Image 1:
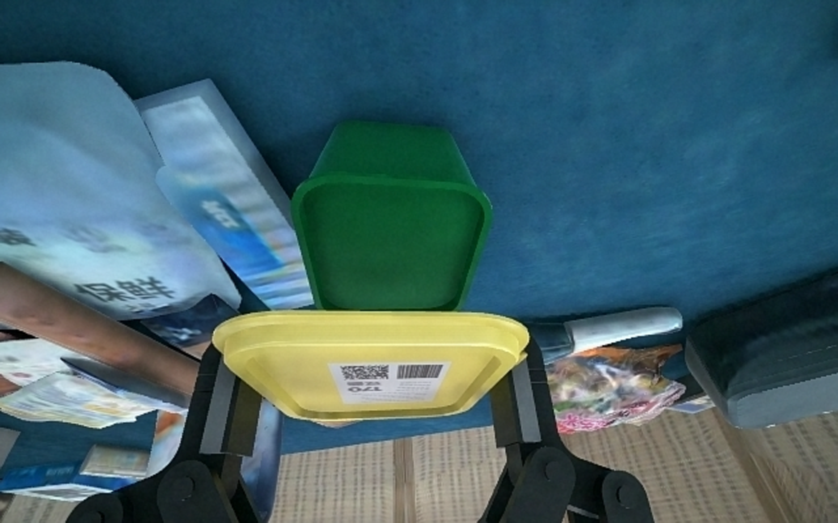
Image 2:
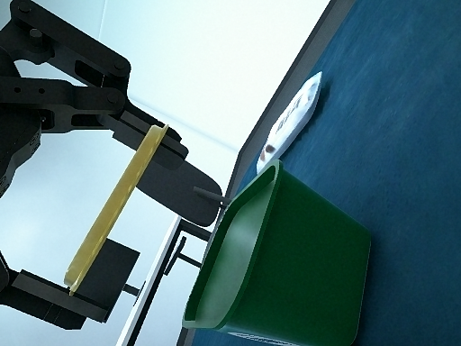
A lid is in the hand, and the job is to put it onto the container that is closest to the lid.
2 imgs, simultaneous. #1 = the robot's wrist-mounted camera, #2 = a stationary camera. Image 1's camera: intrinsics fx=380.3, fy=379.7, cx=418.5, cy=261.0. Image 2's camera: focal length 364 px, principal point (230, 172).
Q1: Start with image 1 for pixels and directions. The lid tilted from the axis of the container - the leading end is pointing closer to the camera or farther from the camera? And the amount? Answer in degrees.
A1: Closer, 7.6°
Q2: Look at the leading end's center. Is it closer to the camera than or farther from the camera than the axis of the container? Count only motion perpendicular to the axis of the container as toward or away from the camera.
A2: Closer
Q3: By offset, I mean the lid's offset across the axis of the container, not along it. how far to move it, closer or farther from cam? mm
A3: farther, 10 mm
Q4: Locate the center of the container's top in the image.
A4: (392, 266)
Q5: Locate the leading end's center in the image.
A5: (380, 374)
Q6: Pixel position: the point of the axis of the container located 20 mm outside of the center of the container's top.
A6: (392, 306)
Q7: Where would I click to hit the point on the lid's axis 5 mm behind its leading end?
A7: (380, 390)
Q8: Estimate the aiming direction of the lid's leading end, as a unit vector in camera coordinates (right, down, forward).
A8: [-0.04, -0.85, 0.52]
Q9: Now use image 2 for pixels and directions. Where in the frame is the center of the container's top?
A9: (225, 247)
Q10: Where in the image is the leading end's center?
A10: (118, 213)
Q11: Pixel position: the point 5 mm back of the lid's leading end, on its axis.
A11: (108, 208)
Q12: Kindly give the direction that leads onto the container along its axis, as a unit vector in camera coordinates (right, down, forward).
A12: [0.89, 0.43, 0.11]
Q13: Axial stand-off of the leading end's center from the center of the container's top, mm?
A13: 52 mm
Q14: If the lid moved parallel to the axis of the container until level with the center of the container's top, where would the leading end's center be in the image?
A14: (217, 258)
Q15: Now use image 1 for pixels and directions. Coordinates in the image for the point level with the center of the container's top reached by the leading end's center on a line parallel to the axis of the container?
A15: (383, 251)
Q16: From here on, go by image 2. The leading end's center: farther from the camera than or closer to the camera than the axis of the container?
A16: Farther
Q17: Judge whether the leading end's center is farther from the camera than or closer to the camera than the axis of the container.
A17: Farther
